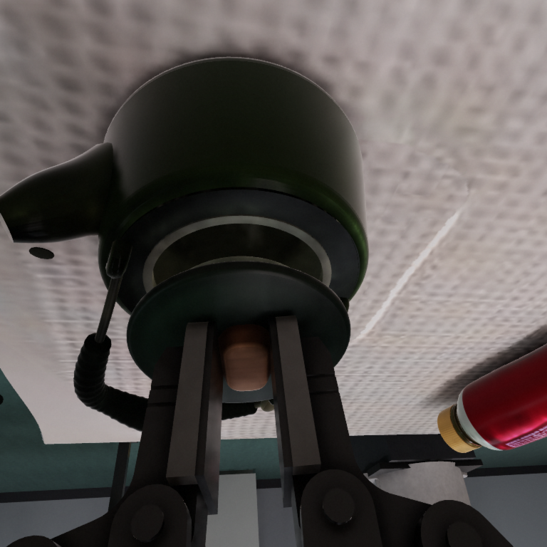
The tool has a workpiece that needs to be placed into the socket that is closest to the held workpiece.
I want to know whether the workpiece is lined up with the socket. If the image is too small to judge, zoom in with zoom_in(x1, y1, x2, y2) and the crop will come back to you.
zoom_in(90, 150, 370, 430)
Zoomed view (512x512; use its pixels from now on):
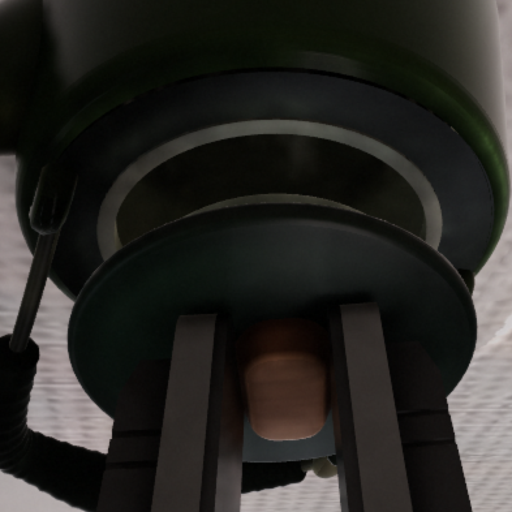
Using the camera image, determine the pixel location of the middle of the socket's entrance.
(273, 247)
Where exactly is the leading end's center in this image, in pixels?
(276, 297)
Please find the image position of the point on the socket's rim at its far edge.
(276, 329)
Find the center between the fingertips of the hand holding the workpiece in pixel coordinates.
(284, 390)
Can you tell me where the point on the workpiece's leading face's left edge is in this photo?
(131, 302)
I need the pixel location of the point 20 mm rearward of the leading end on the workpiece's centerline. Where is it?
(278, 401)
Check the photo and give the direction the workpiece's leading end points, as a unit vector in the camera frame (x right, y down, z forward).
[-0.08, -0.69, 0.72]
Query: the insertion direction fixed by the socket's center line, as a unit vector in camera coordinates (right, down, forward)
[-0.08, -0.77, 0.63]
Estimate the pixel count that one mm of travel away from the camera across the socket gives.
3.5
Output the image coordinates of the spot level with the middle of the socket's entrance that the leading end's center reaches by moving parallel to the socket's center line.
(274, 247)
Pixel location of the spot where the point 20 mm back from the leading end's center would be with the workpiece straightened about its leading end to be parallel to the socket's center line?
(280, 410)
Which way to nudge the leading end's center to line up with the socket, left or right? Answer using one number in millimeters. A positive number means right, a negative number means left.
-0.2
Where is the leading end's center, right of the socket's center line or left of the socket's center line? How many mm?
right, 0.2 mm
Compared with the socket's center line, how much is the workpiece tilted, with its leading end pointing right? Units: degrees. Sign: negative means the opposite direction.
1
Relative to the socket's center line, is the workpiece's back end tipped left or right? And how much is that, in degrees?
left, 1°
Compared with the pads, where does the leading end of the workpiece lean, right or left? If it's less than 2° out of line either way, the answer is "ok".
ok
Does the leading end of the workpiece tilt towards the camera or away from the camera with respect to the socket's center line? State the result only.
away
